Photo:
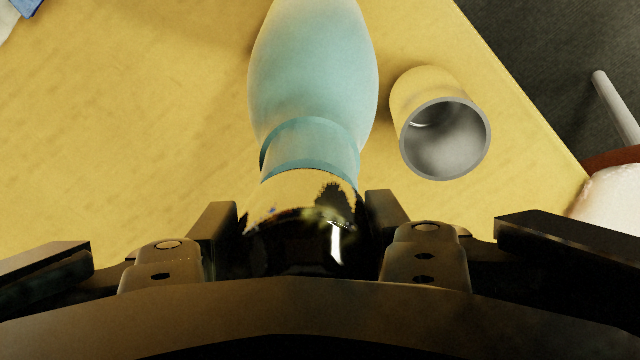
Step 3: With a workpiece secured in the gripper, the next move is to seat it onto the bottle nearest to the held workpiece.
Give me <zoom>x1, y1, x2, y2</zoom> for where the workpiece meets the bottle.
<zoom>160, 90, 420, 350</zoom>
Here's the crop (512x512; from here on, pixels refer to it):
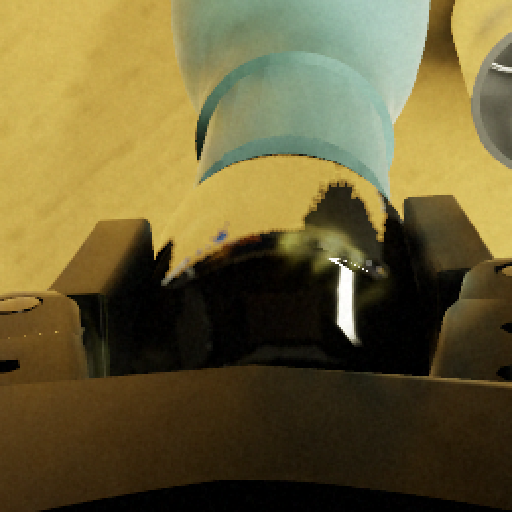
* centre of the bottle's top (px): (289, 229)
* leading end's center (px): (286, 271)
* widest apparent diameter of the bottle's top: 206 px
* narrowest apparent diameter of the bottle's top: 179 px
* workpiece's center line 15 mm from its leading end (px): (284, 315)
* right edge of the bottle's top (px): (393, 233)
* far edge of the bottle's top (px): (285, 316)
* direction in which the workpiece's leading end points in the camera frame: [0.00, -0.31, 0.95]
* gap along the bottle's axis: 13 mm
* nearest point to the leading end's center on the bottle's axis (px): (287, 272)
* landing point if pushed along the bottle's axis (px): (288, 228)
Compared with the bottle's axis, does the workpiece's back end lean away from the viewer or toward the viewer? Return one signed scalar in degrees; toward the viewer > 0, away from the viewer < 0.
8.7
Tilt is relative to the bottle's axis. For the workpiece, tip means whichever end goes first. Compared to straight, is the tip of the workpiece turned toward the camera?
No
